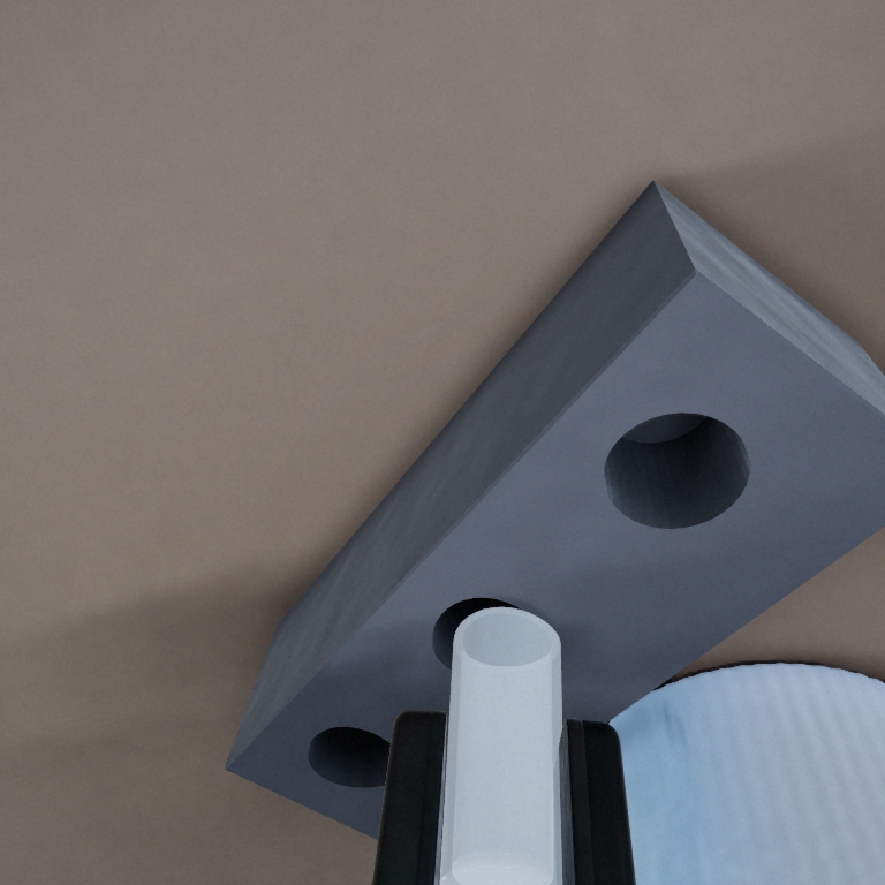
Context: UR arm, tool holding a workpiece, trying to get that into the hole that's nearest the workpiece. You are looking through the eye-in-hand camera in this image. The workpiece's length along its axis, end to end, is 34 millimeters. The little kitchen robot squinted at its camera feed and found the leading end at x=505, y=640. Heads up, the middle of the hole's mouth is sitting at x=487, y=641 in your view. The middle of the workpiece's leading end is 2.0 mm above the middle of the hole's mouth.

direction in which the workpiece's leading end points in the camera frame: [0.08, -0.64, 0.76]
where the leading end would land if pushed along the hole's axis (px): x=506, y=630
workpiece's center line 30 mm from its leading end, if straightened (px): x=497, y=838
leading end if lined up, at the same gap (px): x=487, y=651
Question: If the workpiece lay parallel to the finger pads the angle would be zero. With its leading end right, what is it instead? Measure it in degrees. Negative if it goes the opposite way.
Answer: 0
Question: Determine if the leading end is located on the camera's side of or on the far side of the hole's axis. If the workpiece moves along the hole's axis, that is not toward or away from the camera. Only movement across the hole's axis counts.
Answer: camera's side
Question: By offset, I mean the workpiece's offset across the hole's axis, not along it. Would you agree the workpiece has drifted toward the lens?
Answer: Yes
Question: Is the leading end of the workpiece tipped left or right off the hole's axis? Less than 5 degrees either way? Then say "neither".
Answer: neither
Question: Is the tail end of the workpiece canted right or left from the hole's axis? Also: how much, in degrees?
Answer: right, 1 degree
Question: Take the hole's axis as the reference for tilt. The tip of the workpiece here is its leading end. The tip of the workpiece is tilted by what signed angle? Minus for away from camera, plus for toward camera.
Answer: +7°
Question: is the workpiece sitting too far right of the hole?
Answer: yes
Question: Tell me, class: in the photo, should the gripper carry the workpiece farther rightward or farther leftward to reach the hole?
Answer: It should carry it farther leftward.
